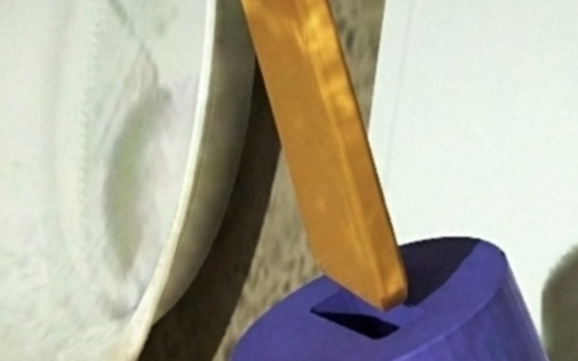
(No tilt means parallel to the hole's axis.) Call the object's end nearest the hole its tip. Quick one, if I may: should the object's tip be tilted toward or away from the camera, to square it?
Toward

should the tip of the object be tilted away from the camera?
no

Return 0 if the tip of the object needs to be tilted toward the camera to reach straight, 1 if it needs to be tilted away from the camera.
0

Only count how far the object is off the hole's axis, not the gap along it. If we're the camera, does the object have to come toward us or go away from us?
away from us

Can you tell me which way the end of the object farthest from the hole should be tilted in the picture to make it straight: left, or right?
Left

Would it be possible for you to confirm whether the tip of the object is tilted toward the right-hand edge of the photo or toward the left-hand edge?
It is tilted toward the left-hand edge.

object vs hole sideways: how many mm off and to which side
1.4 mm, right
